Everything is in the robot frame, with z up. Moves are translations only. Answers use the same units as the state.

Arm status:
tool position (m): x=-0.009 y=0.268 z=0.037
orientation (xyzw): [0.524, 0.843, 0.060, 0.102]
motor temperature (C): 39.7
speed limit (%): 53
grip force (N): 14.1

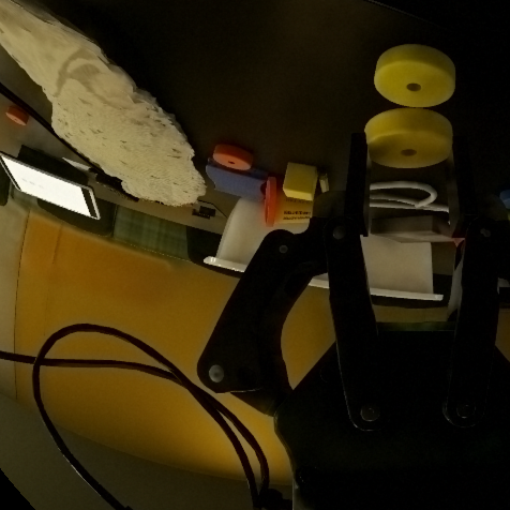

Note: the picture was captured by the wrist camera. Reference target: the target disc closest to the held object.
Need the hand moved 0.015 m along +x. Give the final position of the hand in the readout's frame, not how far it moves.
x=0.006 y=0.268 z=0.037

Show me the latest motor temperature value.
39.7 C
